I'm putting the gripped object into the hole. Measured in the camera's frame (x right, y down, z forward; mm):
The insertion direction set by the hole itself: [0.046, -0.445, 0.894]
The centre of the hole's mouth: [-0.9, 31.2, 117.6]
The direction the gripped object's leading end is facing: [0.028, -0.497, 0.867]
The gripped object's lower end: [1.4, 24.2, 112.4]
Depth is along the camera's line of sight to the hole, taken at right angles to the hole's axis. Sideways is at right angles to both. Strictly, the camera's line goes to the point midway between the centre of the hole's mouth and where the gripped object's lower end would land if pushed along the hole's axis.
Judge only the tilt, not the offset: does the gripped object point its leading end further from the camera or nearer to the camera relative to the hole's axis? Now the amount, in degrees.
Nearer, 3 degrees
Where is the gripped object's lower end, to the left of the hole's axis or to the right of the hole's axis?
Right
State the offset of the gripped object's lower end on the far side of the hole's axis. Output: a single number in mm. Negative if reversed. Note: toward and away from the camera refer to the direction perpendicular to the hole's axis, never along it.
-8.7
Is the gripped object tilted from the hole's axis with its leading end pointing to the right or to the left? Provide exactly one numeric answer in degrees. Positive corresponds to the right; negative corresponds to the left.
-1
